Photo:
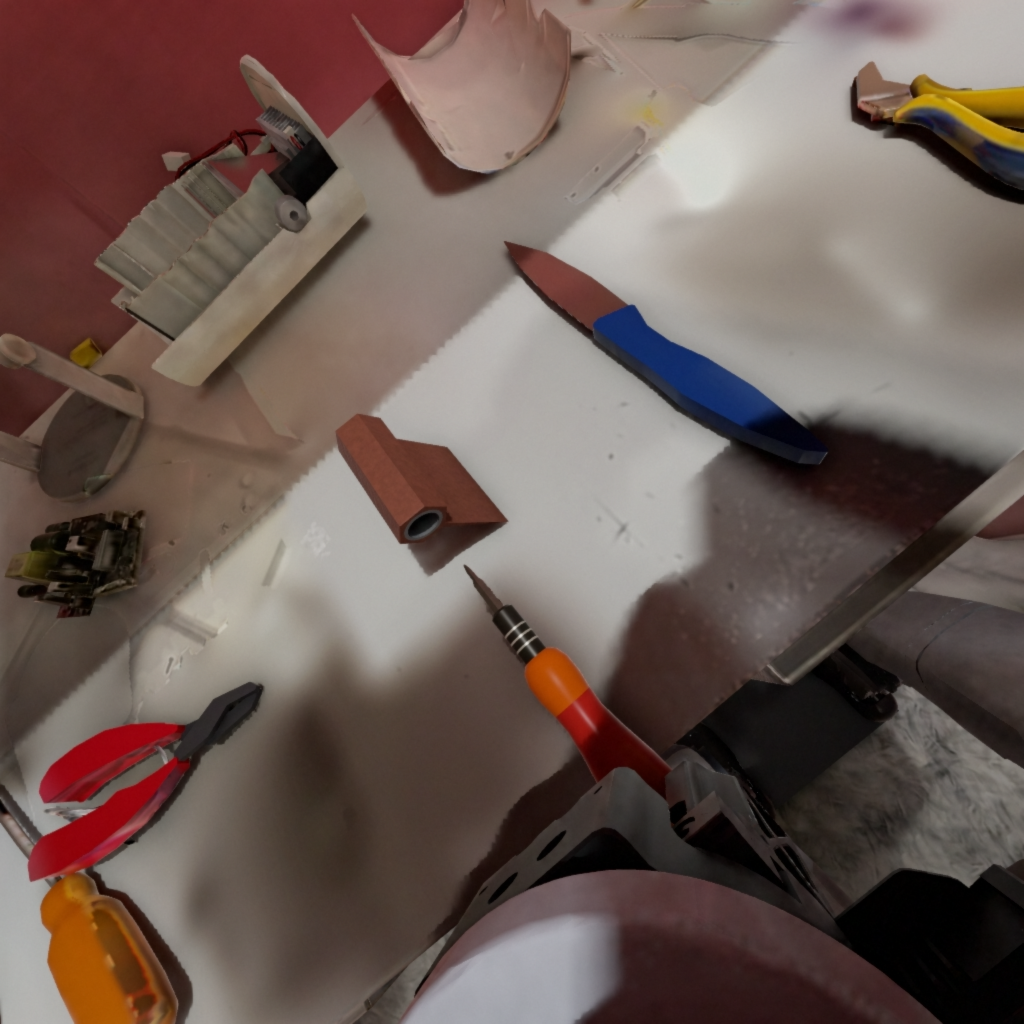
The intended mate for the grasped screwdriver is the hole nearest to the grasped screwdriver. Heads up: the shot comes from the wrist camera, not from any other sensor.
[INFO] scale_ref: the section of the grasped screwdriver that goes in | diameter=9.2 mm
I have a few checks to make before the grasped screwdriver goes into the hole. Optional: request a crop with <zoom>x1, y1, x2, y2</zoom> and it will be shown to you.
<zoom>360, 480, 540, 660</zoom>
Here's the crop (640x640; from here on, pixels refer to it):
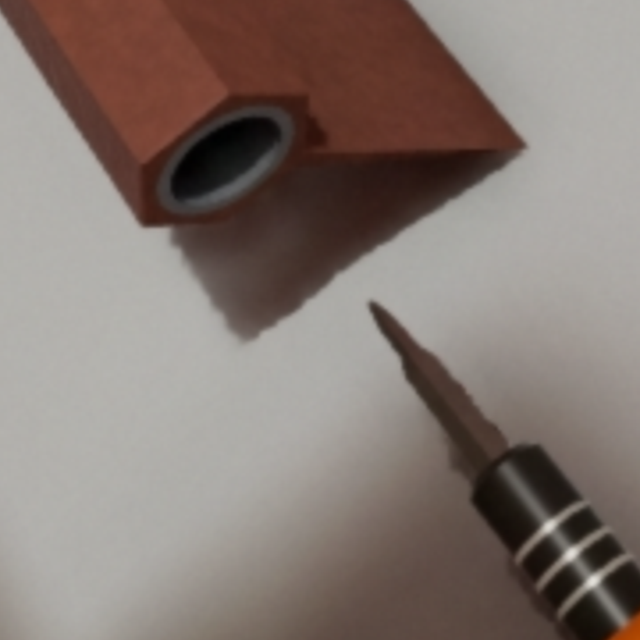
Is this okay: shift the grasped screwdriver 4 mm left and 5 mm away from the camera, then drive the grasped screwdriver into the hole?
No. That move goes the wrong way. Swing the grasped screwdriver's rear end 2° left and 5° toward the camera, pivoting on its leading end. Move the grasped screwdriver 4 mm left and 5 mm toward the camera. Then slide it straight in.
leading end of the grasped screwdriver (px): (370, 301)
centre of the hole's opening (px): (227, 161)
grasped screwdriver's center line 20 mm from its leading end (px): (487, 450)
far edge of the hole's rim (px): (246, 186)
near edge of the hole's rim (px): (206, 134)
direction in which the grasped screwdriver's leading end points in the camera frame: [-0.62, -0.70, 0.35]
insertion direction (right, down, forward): [-0.58, -0.69, 0.44]
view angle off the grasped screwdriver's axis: 71°
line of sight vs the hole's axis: 59°
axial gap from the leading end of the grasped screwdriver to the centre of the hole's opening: 21 mm
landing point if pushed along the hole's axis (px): (268, 161)
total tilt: 5°
